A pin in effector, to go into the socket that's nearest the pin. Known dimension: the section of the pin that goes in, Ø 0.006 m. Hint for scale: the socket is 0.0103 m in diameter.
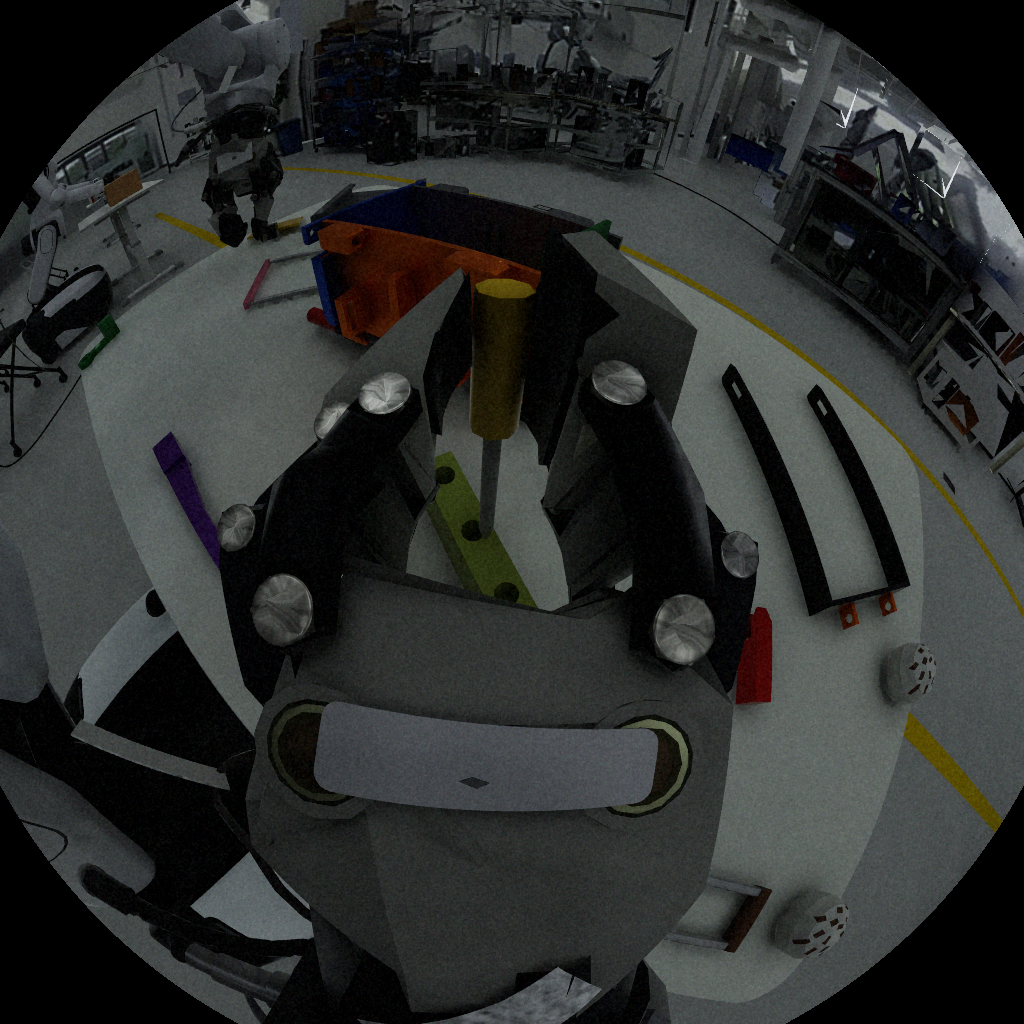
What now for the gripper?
Swing the pin's top 9.2° towards the camera, pivoting on its lower end. Move the pin 6 mm left and 6 mm away from the camera. Then slide it straight in.

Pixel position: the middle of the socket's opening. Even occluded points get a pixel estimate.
[472, 530]

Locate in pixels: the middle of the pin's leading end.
[485, 537]

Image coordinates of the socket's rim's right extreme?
[484, 531]

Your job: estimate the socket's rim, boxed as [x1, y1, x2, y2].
[461, 520, 484, 541]

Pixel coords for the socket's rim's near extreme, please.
[472, 541]

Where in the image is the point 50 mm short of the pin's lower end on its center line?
[491, 449]

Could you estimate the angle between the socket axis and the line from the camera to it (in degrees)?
26.1°

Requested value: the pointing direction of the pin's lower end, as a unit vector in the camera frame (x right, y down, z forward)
[-0.09, 0.62, 0.78]

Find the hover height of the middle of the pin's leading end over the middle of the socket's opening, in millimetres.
6 mm

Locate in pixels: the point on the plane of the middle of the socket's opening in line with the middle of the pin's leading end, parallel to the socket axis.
[485, 543]

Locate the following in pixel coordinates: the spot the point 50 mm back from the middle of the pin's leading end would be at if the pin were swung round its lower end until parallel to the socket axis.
[491, 468]
